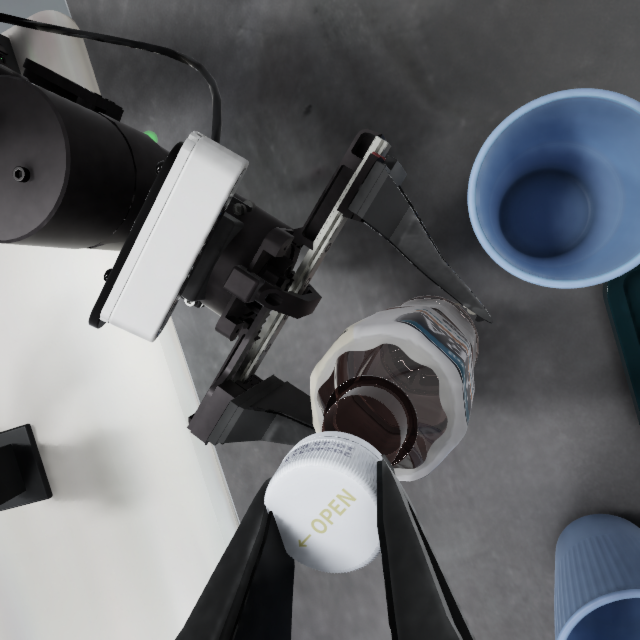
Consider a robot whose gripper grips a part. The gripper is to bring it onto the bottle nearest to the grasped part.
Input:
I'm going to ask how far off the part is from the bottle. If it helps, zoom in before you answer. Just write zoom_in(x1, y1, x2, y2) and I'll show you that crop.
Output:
zoom_in(200, 380, 430, 610)
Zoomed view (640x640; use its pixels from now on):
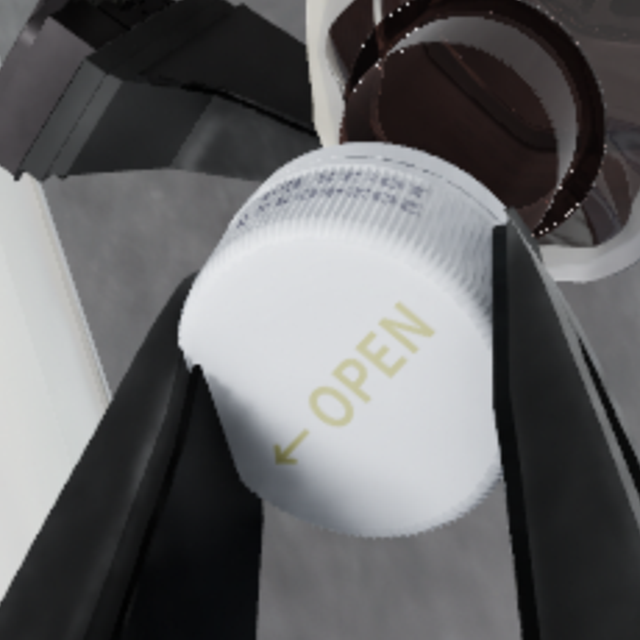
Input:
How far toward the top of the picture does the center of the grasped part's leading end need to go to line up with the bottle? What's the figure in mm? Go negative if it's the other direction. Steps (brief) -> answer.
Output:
Leading end at [385, 291], bottle at [446, 153]
Gap along the axis ≈ 25.5 mm
Pushed straight on, it lands at [447, 200]
Its miss has a component of 46.7 px toward the bottom of the picture
Scale that way ≈ 9.0 px/mm
Offset = 46.7 / 9.0 = 5.2 mm
So: 5.2
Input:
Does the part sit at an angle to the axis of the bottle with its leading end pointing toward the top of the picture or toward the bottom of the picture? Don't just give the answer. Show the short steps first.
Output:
Leading end at [385, 291]
10 mm back along its center line: [358, 352]
If it were straight, that would be at [354, 336]
The difference has a component of 16.7 px toward the bottom of the picture
At about 11.25 px/mm, that's 16.7 / 11.25 = 1.5 mm
Its back end leans asin(1.5 / 10) = 9° that way, so its leading end points toward the top of the picture
So: up
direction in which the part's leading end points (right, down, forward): [0.27, -0.24, 0.93]
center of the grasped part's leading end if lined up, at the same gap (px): [384, 236]
